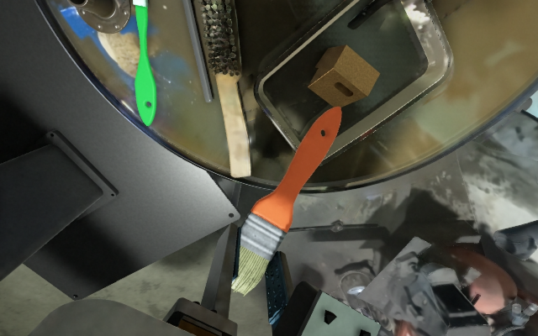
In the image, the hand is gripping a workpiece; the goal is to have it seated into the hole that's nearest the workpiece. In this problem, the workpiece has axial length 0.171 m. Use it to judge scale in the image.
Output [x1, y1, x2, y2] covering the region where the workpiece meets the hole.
[290, 70, 390, 170]
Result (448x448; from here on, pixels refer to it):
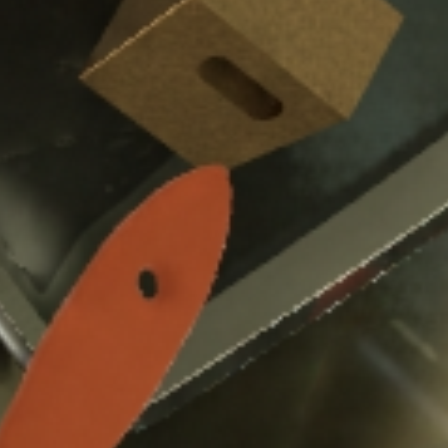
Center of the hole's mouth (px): (239, 89)
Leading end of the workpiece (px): (217, 169)
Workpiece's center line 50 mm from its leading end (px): (81, 392)
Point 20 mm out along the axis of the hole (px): (191, 176)
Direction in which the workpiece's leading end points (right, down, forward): [0.53, -0.84, 0.10]
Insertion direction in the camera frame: [0.49, -0.86, 0.14]
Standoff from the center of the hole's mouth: 15.4 mm
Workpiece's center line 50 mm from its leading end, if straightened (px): (93, 395)
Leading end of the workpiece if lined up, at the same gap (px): (202, 156)
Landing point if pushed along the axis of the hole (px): (254, 103)
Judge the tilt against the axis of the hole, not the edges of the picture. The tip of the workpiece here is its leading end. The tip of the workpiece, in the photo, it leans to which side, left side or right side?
right
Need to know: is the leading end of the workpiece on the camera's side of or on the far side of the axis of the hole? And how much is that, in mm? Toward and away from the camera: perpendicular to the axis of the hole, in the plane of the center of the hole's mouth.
Far side, 2.1 mm
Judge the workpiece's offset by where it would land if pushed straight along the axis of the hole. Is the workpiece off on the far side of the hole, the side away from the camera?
Yes
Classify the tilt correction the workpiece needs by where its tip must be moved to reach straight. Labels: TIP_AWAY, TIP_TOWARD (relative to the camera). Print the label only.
TIP_AWAY
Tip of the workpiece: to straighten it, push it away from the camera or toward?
Away
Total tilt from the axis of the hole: 3°
